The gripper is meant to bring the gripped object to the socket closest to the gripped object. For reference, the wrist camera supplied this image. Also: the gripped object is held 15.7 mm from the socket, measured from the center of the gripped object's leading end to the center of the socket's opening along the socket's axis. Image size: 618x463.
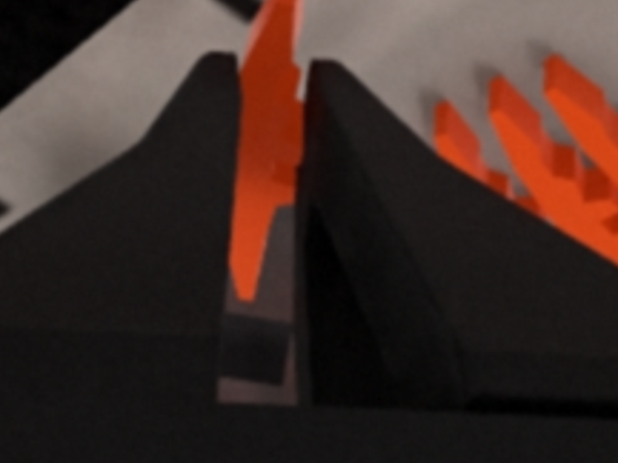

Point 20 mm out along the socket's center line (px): (252, 239)
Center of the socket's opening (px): (234, 345)
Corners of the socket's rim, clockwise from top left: (187, 305), (292, 322), (283, 387), (175, 369)
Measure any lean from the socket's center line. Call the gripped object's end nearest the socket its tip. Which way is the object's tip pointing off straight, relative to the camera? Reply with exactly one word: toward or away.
away
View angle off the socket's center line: 35°
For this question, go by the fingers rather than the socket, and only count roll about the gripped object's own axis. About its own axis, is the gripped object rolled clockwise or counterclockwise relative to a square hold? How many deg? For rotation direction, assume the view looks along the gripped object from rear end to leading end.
Clockwise, 10°
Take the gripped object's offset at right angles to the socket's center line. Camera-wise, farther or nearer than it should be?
Nearer
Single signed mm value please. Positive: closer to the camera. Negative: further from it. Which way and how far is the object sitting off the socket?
2.0
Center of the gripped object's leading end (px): (248, 278)
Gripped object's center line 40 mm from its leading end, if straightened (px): (292, 20)
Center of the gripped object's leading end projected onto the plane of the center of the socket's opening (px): (235, 360)
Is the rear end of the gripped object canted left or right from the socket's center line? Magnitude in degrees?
0°
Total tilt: 4°
